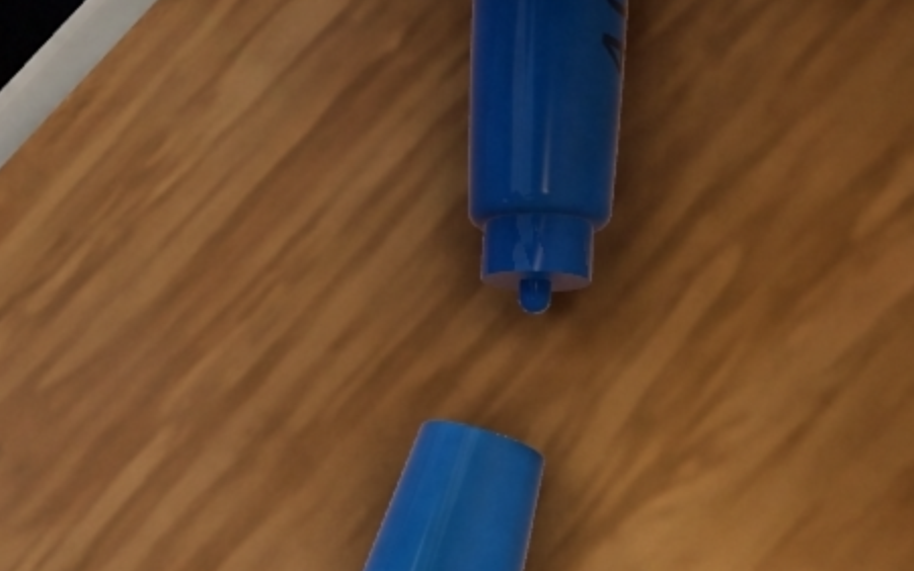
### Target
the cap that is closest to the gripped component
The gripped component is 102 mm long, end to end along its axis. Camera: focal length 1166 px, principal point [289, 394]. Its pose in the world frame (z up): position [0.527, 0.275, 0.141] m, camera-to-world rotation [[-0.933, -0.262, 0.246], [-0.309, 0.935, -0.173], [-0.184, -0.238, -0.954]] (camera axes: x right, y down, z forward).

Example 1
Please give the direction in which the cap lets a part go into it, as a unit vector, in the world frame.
[0.00, 1.00, 0.00]
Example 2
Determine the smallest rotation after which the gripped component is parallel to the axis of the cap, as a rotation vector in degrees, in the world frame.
[8, 0, -13]
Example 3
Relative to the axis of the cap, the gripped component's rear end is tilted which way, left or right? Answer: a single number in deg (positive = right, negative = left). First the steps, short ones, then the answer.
Leading end at [533, 313]
30 mm back along its center line: [546, 58]
If it were straight, that would be at [603, 79]
The difference has a component of 59.8 px left
At about 8.66 px/mm, that's 59.8 / 8.66 = 6.9 mm
Its rear end leans asin(6.9 / 30) = 13° that way, so its leading end points right
Final answer: -13
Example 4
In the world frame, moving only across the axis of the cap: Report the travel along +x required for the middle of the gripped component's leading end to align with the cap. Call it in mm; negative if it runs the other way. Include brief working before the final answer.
Move right ≈ -1.4 mm, along [-1.00, 0.00, -0.08]
Move farther from the camera ≈ 1.8 mm, along [0.08, 0.00, -1.00]
x: -1.4 × -1.0 + 1.8 × 0.08 = 1.5 mm
Final answer: 1.5
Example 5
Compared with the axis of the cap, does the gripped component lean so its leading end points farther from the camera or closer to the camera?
Farther
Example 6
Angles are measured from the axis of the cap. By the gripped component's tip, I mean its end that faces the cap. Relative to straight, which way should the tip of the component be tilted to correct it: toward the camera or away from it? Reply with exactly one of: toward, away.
toward
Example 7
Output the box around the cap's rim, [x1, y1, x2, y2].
[428, 421, 538, 459]
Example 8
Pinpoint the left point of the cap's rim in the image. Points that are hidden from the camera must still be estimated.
[427, 424]
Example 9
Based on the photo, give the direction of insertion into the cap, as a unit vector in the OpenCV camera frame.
[-0.31, 0.94, -0.17]
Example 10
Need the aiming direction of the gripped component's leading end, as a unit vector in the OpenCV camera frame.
[-0.07, 0.99, -0.09]
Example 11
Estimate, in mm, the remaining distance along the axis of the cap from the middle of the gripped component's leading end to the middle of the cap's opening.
15.4 mm
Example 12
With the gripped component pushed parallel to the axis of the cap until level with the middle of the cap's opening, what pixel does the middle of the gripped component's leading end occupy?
[496, 441]
